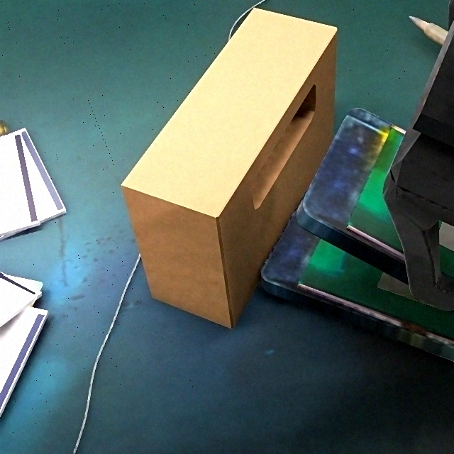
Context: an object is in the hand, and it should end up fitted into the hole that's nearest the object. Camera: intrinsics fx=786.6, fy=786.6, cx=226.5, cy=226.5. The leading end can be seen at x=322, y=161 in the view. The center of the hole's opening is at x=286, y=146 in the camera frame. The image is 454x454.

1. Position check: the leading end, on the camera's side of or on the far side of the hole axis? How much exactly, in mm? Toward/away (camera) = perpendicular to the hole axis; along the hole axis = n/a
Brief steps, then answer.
Leading end at x=322, y=161, hole at x=286, y=146
Gap along the axis ≈ 20.7 mm
Pushed straight in, it lands at x=270, y=145
Its miss has a component of 14.6 px towards the camera
Scale that way ≈ 0.8 px/mm
Offset = 14.6 / 0.8 = 18.2 mm
=> camera's side, 18.2 mm

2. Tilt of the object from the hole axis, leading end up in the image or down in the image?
up

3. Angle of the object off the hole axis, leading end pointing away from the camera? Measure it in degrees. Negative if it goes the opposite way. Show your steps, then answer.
If it were straight, the object would be seen about 76° from end-on
It's seen about 91° from end-on
Its back end leans 91 - 76 = 15° away from the camera, so its leading end points towards the camera
=> -15
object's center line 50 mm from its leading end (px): x=444, y=226
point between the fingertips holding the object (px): x=446, y=235
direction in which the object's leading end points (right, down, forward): [-0.88, -0.47, 0.04]
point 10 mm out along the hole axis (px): x=309, y=153
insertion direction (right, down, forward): [-0.89, -0.31, 0.33]
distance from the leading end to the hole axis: 18.4 mm
